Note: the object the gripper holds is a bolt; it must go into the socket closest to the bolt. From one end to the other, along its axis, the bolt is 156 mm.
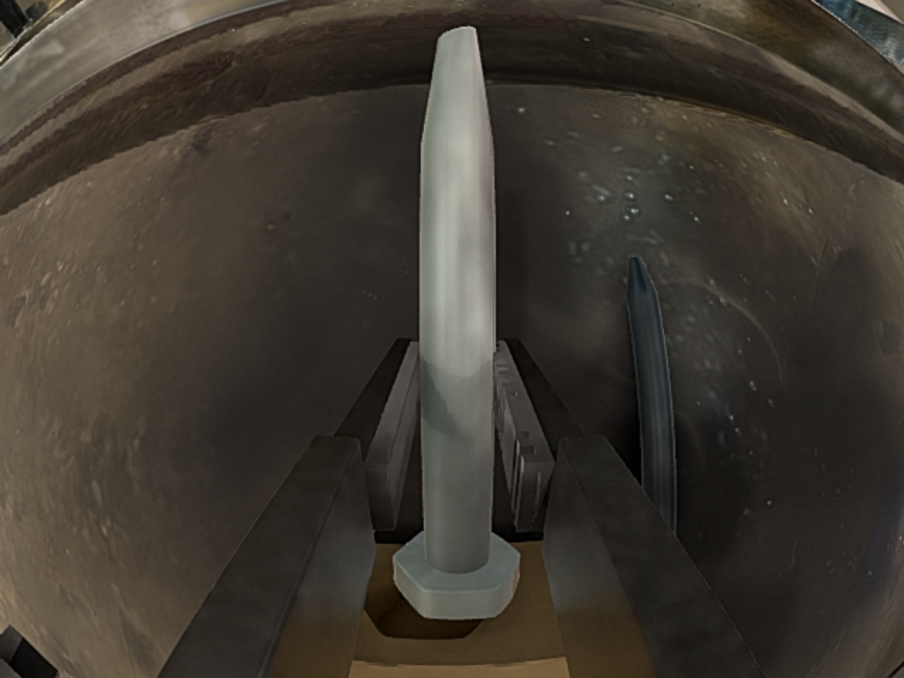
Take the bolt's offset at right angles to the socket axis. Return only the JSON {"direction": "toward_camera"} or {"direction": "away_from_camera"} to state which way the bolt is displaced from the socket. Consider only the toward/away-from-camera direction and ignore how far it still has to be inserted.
{"direction": "toward_camera"}
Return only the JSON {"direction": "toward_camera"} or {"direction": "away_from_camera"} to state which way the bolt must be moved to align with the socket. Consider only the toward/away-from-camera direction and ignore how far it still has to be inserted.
{"direction": "away_from_camera"}
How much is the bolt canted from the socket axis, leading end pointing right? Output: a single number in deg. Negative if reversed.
-1
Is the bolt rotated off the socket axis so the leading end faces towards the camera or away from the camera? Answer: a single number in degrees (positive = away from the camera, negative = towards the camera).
0
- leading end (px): [457, 587]
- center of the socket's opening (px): [425, 595]
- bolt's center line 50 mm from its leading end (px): [457, 425]
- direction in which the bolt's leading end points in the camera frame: [0.00, 1.00, 0.07]
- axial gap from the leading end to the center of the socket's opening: 3.7 mm
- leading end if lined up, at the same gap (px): [425, 586]
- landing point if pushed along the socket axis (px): [457, 596]
